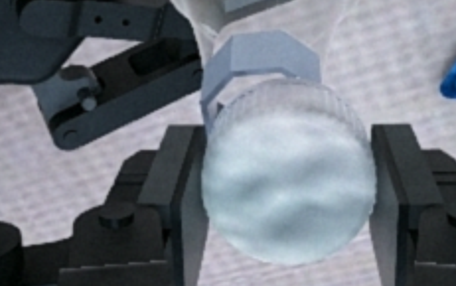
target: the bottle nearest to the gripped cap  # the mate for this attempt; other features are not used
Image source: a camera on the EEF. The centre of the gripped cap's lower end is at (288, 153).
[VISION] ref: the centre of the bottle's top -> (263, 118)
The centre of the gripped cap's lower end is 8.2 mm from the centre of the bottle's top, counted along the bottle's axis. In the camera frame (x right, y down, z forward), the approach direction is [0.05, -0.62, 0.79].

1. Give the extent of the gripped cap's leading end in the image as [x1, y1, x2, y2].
[208, 77, 369, 224]
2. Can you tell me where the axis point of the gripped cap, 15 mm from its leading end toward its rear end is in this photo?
(288, 186)
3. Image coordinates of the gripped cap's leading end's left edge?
(208, 153)
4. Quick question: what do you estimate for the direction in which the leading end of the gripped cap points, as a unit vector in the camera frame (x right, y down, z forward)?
[0.07, -0.36, 0.93]
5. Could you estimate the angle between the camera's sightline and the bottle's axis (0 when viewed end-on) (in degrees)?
38.1 deg
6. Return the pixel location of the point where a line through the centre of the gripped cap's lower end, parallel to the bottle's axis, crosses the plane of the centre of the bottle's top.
(287, 127)
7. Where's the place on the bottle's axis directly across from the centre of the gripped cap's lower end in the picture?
(262, 144)
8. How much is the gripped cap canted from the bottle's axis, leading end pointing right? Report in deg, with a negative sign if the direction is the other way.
0.8
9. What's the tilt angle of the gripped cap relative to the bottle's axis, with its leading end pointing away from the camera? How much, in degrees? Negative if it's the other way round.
17.3
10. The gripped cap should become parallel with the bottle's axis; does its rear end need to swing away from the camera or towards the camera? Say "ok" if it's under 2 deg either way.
away
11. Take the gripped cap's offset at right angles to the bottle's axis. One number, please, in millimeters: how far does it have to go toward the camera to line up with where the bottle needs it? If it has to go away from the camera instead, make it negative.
+2.4 mm
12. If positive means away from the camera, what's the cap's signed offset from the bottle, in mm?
+2.4 mm
